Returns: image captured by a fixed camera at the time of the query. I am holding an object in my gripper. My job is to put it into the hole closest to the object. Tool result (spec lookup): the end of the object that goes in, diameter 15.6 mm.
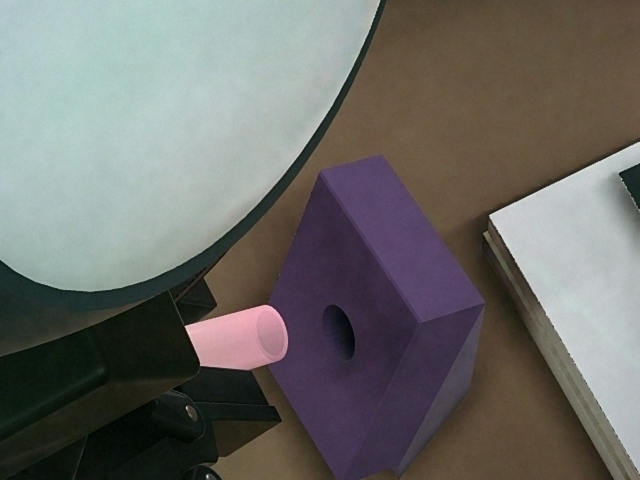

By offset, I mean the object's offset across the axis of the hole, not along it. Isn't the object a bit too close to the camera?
Yes
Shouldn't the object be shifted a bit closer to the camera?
No
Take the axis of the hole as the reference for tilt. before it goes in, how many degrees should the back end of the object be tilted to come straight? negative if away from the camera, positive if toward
-7°
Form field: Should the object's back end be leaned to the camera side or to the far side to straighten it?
The back end should be leaned 7° to the far side.
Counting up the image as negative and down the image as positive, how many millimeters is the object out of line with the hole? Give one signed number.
-5 mm
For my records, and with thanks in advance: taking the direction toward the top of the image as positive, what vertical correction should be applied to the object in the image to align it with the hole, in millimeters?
-5 mm
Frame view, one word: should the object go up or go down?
down
